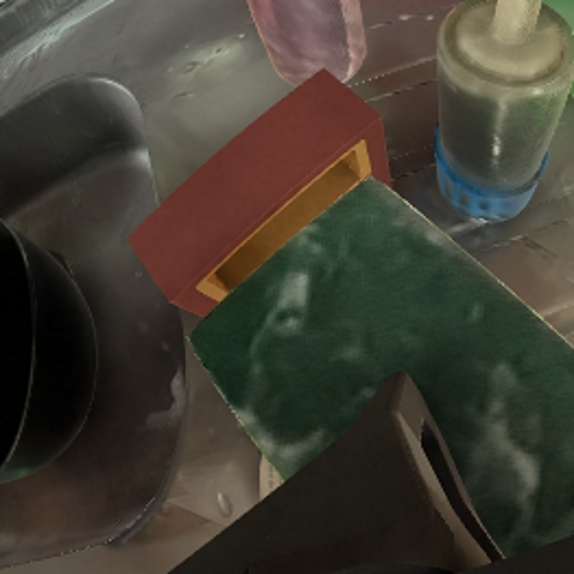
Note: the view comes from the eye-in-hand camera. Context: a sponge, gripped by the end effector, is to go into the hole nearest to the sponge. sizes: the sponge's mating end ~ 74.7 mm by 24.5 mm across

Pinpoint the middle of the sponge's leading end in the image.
(289,268)
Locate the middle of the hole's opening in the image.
(288,224)
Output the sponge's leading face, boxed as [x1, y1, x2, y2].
[183, 171, 383, 356]
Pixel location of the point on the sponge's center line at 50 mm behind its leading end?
(391,382)
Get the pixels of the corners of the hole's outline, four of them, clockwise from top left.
(205,280), (354,148), (362,177), (231,295)
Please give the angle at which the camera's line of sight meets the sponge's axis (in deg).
54°
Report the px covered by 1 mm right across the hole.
2.5
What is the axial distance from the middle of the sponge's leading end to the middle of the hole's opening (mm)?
29.1 mm
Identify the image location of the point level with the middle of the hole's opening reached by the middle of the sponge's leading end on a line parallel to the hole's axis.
(237,209)
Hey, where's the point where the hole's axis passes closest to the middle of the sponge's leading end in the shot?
(334,273)
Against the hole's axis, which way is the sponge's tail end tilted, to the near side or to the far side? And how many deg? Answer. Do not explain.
near side, 13°
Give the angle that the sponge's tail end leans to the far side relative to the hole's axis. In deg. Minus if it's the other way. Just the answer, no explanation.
-13
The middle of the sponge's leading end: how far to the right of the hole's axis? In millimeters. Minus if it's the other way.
-10.2
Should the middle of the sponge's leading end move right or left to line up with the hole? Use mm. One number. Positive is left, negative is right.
-10.2
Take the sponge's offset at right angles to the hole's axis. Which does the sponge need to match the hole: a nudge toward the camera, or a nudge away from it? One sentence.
It needs a nudge away from the camera.
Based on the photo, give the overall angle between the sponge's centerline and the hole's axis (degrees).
13°
